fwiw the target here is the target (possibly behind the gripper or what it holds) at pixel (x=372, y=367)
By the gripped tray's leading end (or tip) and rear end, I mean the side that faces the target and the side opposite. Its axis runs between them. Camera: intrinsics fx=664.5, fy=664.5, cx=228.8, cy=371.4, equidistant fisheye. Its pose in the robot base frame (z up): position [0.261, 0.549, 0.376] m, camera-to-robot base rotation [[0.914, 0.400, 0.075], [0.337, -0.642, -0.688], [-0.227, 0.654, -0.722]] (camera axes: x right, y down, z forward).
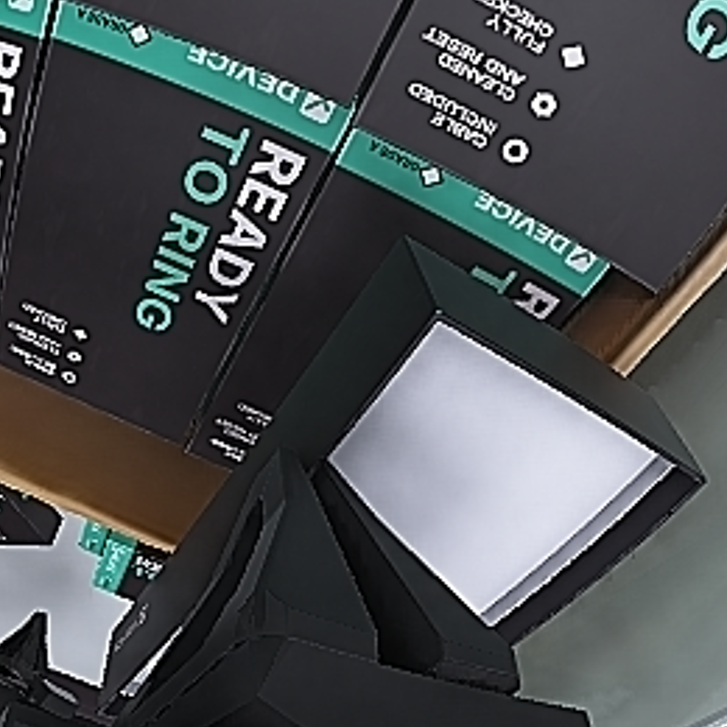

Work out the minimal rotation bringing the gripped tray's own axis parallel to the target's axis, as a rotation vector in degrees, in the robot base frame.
[11, -7, 0]
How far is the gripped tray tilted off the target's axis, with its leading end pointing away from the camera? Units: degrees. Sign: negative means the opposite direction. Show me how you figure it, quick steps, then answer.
Leading end at [352, 541]
10 mm back along its center line: [354, 564]
If it were straight, that would be at [348, 566]
The difference has a component of 2.1 px toward the camera
At about 1.64 px/mm, that's 2.1 / 1.64 = 1.3 mm
Its rear end leans asin(1.3 / 10) = 7° that way, so its leading end points away from the camera
Final answer: 7
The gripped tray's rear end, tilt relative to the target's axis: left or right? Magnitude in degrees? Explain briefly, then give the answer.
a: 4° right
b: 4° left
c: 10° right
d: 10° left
Leading end at [352, 541]
10 mm back along its center line: [354, 564]
If it were straight, that would be at [348, 566]
The difference has a component of 5.6 px right
At about 3.09 px/mm, that's 5.6 / 3.09 = 1.8 mm
Its rear end leans asin(1.8 / 10) = 10° that way, so its leading end points left
Final answer: c
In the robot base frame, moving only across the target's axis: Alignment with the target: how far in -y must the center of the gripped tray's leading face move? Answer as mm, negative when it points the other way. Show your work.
Move right ≈ -0.2 mm, along [0.91, 0.41, 0.00]
Move away from the camera ≈ -7.0 mm, along [0.41, -0.91, 0.00]
y: -0.2 × 0.41 + -7.0 × -0.91 = 6.3 mm
Final answer: -6.3
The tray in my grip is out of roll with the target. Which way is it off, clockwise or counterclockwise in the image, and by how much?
Clockwise, by 6°.
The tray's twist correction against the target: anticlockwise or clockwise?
The twist correction is anticlockwise.
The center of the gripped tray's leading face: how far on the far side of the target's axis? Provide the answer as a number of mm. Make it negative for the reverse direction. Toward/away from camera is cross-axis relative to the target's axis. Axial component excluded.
7.0
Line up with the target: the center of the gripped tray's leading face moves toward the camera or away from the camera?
toward
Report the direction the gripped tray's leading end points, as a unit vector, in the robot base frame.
[-0.12, -0.19, -0.98]
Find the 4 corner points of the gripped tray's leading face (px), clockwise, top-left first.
[401, 232], [653, 396], [319, 694], [111, 631]
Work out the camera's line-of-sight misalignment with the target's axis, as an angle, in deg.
41°
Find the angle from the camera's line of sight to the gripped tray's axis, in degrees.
49°
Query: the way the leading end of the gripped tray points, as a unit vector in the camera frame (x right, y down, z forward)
[0.05, -0.56, 0.83]
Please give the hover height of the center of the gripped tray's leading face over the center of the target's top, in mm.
80.4 mm
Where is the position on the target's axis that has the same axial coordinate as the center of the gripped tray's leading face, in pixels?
[353, 529]
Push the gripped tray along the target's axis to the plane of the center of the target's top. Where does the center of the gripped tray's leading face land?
[371, 380]
